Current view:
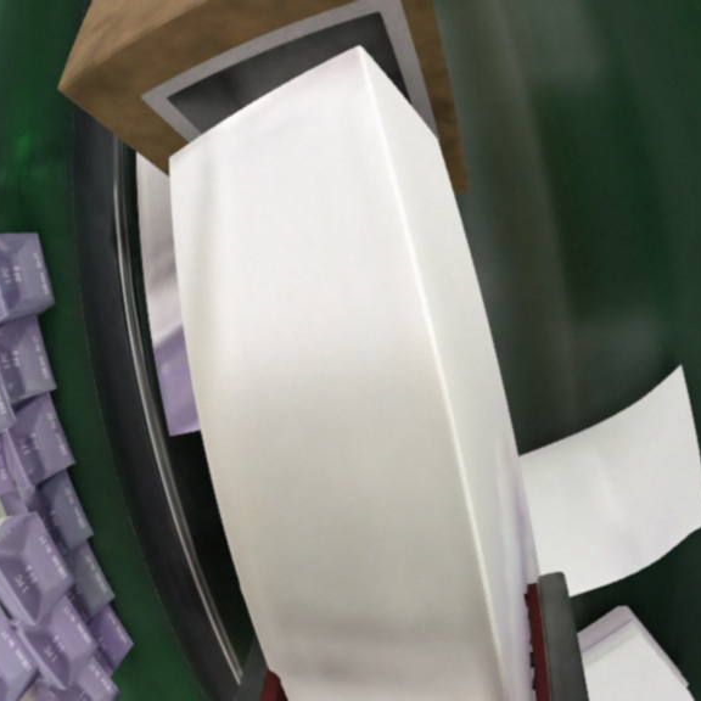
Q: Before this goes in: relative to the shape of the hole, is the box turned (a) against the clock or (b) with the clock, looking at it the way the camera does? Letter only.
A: a
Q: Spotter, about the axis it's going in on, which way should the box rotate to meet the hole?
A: Clockwise
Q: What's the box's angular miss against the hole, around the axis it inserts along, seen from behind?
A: 12 degrees counterclockwise
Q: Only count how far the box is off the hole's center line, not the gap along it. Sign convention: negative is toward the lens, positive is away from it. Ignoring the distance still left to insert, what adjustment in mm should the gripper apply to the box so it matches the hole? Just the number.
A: 5.8
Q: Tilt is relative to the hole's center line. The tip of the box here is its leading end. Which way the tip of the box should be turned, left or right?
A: It should be turned to the right.
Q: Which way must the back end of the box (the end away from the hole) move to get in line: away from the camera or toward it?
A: Toward it
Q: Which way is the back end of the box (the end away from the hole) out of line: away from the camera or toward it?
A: Away from the camera
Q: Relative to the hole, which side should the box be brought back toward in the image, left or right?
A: Left
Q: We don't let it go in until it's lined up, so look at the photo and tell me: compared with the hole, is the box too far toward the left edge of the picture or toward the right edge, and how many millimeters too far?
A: Toward the right edge, 0.6 mm
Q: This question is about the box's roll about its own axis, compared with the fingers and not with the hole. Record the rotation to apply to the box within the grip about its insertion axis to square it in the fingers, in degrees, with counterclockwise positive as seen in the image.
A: -9°
